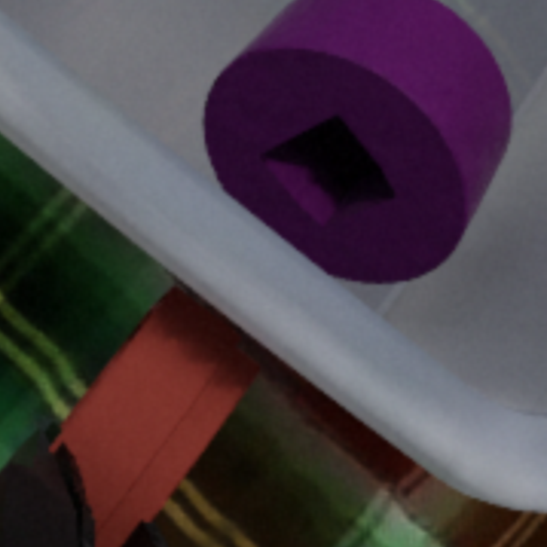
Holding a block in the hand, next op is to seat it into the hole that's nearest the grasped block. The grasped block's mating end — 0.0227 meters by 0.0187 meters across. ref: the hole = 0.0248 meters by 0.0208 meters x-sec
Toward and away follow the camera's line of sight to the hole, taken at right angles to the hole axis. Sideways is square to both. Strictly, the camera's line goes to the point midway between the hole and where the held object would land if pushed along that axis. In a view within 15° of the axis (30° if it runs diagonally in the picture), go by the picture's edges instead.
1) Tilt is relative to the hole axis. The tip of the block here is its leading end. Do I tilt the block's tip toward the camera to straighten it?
No.

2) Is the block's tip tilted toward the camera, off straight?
Yes.

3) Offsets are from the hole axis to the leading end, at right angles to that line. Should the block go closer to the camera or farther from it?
Farther

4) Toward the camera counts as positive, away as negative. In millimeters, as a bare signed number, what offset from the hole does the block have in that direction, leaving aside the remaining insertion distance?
8

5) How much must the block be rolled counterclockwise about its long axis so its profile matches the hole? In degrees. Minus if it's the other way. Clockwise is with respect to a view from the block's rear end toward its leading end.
-15

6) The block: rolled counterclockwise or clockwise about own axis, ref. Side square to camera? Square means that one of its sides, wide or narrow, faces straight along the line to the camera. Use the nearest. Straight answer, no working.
Clockwise

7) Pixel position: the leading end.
[207, 330]

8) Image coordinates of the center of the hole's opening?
[327, 174]

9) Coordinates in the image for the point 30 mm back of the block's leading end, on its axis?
[97, 478]

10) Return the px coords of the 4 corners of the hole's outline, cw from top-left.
[258, 155], [337, 113], [401, 194], [318, 228]

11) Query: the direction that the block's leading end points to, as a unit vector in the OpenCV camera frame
[0.58, -0.72, 0.38]

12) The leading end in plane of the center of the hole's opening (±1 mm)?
No

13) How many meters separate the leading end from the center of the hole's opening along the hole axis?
0.051 m

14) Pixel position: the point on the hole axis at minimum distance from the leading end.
[194, 351]

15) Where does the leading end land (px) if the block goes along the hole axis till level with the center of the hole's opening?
[342, 151]

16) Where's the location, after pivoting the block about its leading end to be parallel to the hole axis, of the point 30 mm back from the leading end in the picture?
[101, 466]
